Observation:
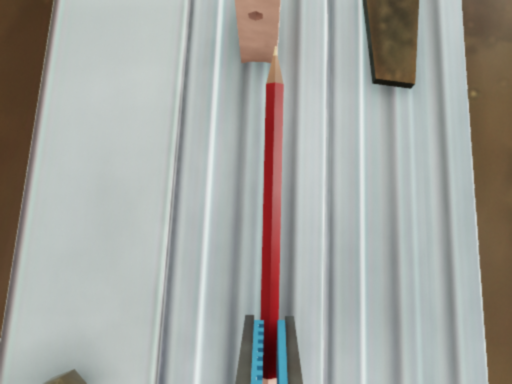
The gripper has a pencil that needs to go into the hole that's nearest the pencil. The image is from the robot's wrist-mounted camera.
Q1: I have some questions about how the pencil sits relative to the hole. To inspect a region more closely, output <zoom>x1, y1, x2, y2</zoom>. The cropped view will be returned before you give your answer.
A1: <zoom>190, 0, 350, 160</zoom>
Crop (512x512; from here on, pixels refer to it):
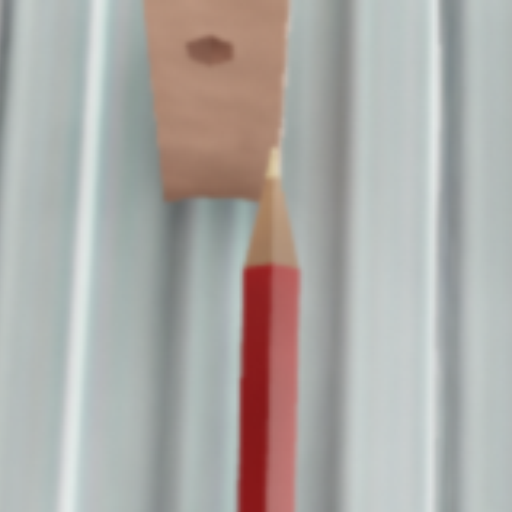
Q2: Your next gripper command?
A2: Swing the pencil's back end 9 degrees toward the camera, pivoting on its leading end. Shift the pencil 0.9 cm left and 0.1 cm away from the camera. Then push it straight in.
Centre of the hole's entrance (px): (209, 51)
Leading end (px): (274, 148)
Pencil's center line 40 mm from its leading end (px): (266, 461)
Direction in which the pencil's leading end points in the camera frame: [0.02, -1.00, 0.03]
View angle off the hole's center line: 57 degrees
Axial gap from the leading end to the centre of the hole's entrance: 1.4 cm
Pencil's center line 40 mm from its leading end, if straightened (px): (261, 449)
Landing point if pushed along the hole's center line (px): (277, 51)
